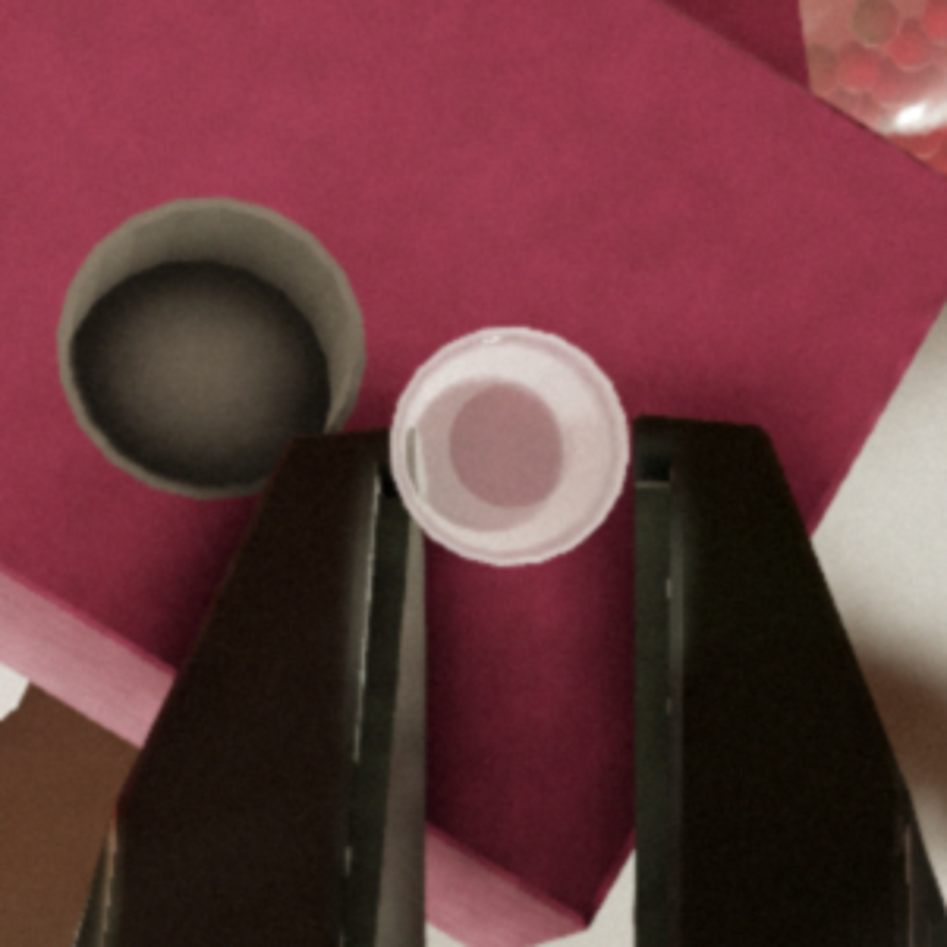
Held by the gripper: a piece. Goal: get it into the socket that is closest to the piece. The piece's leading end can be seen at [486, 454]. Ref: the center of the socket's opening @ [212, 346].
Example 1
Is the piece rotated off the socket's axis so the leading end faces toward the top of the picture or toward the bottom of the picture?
Up

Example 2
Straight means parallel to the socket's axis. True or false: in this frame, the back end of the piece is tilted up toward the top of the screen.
False

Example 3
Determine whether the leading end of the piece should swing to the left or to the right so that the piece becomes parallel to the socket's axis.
Left

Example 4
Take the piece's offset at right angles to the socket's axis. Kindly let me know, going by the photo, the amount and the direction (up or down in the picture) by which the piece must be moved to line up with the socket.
Up, 4.3 mm

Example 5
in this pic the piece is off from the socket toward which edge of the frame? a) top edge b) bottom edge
b

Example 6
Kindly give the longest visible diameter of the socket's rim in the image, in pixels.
288

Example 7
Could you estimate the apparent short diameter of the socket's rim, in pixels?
277

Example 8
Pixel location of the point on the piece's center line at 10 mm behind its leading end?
[503, 448]

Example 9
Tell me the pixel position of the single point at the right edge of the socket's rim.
[355, 351]

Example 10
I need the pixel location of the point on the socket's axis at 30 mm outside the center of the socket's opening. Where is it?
[282, 148]

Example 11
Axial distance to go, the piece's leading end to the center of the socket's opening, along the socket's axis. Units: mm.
Unclear from nearly end-on: roughly 0 to 5 mm. A side view would help.

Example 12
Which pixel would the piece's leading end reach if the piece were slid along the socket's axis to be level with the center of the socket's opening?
[480, 461]

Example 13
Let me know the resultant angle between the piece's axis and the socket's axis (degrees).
10
